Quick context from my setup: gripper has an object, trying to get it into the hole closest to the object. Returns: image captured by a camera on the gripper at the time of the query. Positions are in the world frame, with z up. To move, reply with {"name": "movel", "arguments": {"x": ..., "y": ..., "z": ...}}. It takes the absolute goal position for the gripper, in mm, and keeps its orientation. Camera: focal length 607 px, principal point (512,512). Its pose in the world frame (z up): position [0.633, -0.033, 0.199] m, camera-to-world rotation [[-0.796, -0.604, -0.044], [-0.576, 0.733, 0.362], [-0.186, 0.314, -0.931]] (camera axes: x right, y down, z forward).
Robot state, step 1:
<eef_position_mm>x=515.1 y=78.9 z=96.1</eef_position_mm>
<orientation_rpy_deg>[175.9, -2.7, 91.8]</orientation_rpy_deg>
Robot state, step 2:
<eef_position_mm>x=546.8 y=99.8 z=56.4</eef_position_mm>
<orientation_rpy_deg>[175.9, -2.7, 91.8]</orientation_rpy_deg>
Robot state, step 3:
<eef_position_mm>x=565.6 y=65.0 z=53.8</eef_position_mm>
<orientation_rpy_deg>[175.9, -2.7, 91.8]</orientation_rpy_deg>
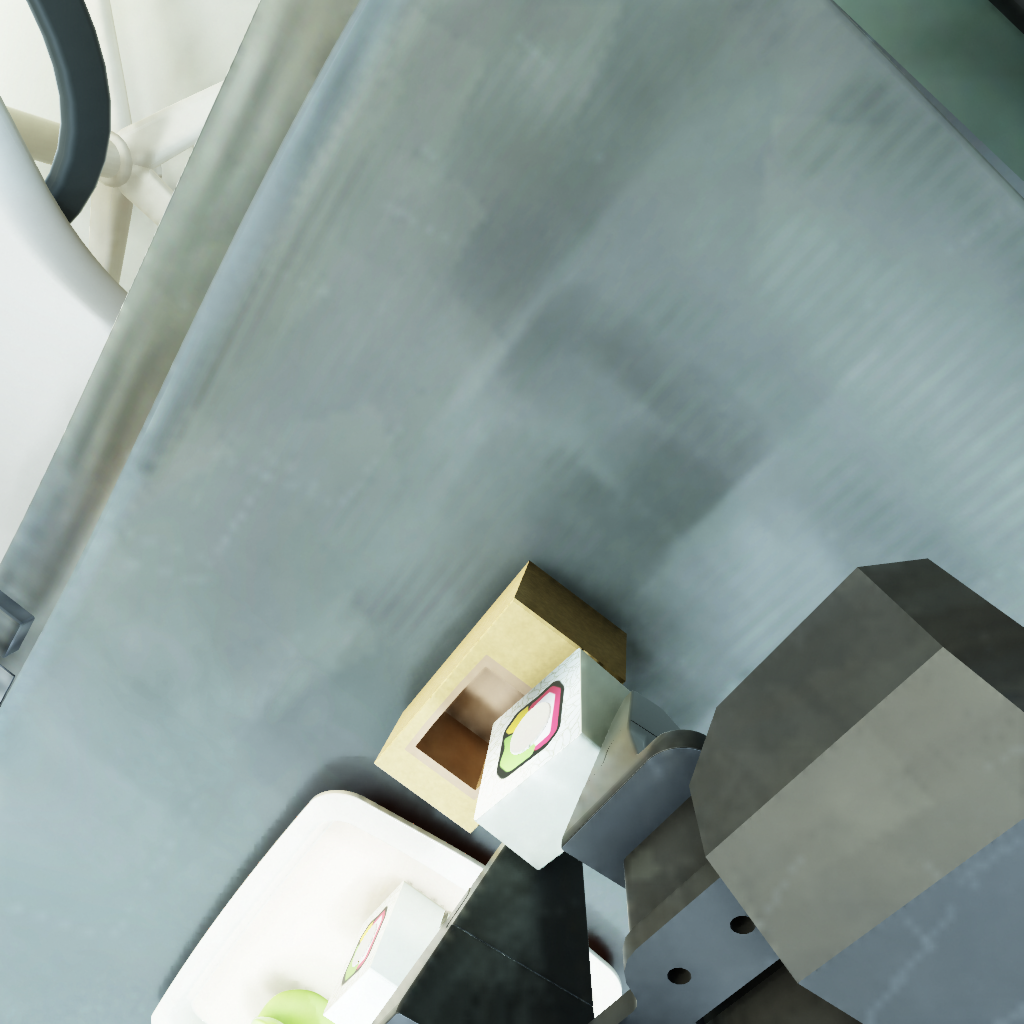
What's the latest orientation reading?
[175.9, -2.7, 91.8]
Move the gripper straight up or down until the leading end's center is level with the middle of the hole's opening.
{"name": "movel", "arguments": {"x": 565.6, "y": 65.0, "z": 50.3}}
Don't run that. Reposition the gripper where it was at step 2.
{"name": "movel", "arguments": {"x": 546.8, "y": 99.8, "z": 56.4}}
